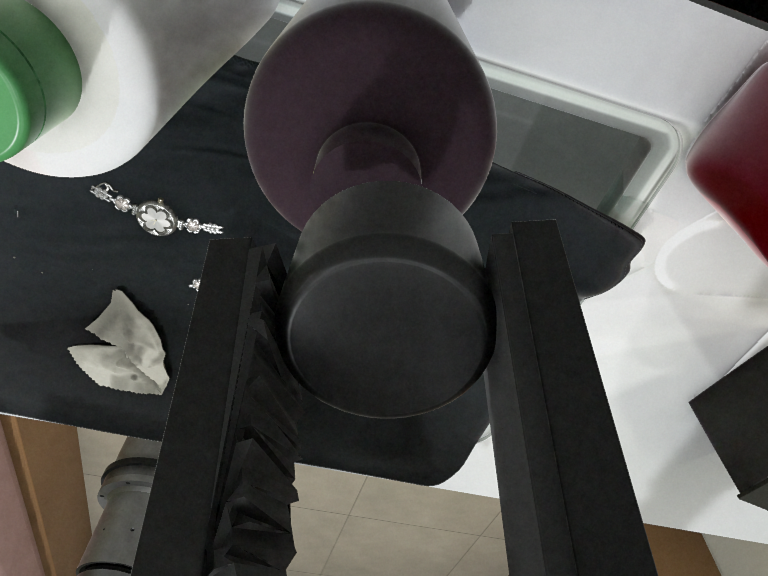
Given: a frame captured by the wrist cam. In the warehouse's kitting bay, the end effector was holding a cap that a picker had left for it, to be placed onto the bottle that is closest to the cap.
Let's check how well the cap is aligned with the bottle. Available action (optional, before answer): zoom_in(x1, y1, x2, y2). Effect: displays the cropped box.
zoom_in(140, 60, 540, 460)
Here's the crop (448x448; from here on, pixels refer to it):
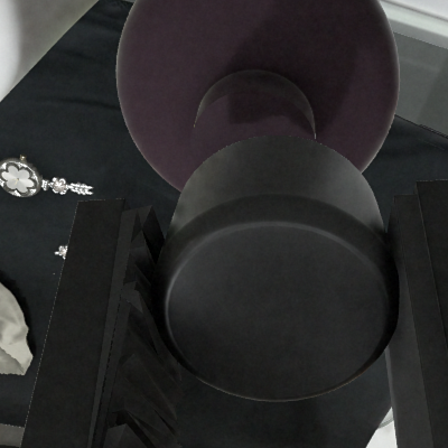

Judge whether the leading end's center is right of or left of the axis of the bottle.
right

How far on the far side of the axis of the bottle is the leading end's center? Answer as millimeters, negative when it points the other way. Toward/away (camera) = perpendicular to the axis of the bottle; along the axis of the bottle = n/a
-1

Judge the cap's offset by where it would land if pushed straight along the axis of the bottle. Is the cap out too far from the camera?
No

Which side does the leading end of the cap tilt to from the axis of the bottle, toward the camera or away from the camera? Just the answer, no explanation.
away

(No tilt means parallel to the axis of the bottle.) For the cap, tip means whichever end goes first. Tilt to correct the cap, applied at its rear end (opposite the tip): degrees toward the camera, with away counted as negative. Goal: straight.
-6°
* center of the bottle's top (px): (253, 151)
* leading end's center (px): (277, 231)
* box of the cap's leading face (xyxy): [175, 134, 379, 312]
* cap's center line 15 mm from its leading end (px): (276, 282)
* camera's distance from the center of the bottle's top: 12.1 cm
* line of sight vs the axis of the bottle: 28°
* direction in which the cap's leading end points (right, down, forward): [0.02, -0.53, 0.85]
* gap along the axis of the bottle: 29 mm
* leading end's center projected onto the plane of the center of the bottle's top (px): (278, 149)
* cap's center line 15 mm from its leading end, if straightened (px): (276, 291)
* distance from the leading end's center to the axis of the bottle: 5 mm
